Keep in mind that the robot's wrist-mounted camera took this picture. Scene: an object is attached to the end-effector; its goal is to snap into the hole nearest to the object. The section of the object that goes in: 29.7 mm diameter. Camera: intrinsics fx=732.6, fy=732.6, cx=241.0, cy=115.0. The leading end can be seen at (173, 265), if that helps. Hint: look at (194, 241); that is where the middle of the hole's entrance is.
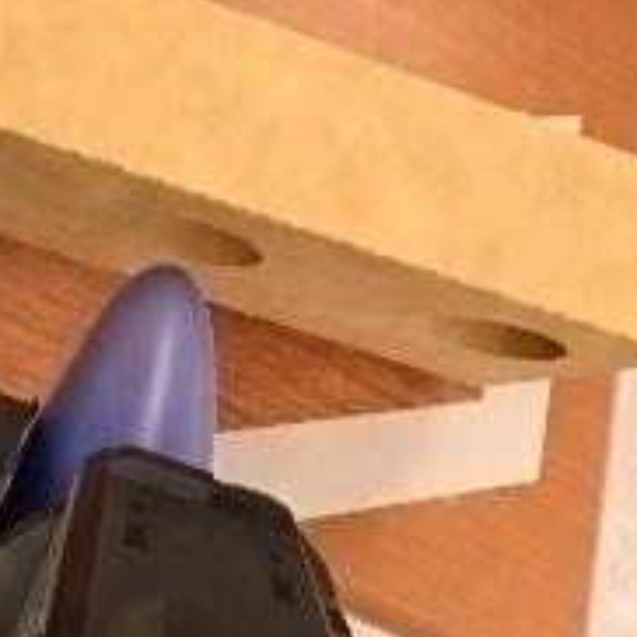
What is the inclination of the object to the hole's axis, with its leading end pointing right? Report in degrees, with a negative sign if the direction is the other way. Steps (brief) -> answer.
Leading end at (173, 265)
30 mm back along its center line: (133, 405)
If it were straight, that would be at (130, 404)
The difference has a component of 2.8 px right
At about 4.88 px/mm, that's 2.8 / 4.88 = 0.6 mm
Its tail end leans asin(0.6 / 30) = 1° that way, so its leading end points left
So: -1

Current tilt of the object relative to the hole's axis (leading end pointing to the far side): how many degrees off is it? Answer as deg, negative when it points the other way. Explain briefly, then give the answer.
If it were straight, the object would be seen about 76° from end-on
It's seen about 75° from end-on
Its tail end leans 76 - 75 = 1° to the near side, so its leading end points to the far side
So: 1

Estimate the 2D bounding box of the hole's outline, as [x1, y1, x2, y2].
[127, 213, 262, 267]

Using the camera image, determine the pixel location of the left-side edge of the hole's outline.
(126, 221)

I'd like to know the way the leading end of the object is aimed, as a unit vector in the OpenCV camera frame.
[0.23, -0.85, 0.47]

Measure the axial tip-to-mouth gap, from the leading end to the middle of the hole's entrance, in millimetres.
9.2

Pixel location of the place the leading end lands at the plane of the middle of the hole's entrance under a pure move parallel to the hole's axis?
(185, 227)

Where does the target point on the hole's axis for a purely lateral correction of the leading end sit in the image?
(183, 278)

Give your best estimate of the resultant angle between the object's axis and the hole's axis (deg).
2
